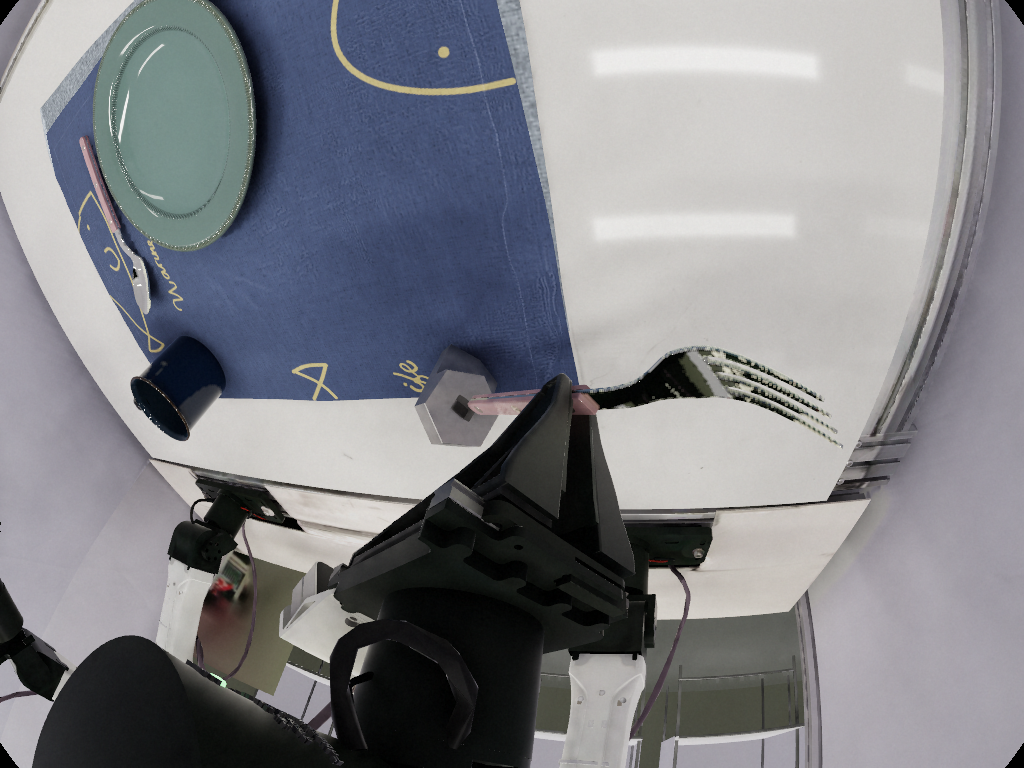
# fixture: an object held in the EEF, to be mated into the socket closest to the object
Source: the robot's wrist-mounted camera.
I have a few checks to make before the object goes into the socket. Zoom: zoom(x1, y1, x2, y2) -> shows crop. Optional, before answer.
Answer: zoom(430, 370, 530, 470)
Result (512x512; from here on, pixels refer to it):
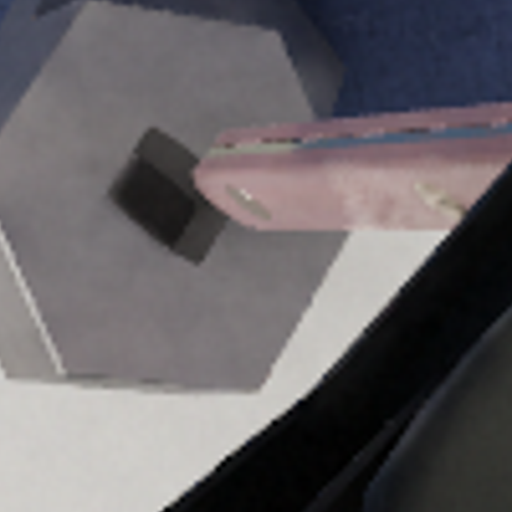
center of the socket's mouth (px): (174, 195)
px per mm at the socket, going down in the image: 7.7
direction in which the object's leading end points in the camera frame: [-0.48, 0.06, 0.88]
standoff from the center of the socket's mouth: 14.1 mm
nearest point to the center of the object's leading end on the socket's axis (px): (224, 184)
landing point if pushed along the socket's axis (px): (178, 192)
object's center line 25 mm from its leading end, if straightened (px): (328, 156)
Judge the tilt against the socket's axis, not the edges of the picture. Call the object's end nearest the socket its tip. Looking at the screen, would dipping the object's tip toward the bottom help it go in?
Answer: Yes
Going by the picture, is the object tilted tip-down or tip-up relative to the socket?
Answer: tip-up
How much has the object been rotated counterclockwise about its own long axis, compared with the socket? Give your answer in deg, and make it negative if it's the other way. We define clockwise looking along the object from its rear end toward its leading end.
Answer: -2
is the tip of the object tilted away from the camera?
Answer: yes
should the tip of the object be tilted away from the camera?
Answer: no
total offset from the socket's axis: 0.8 mm
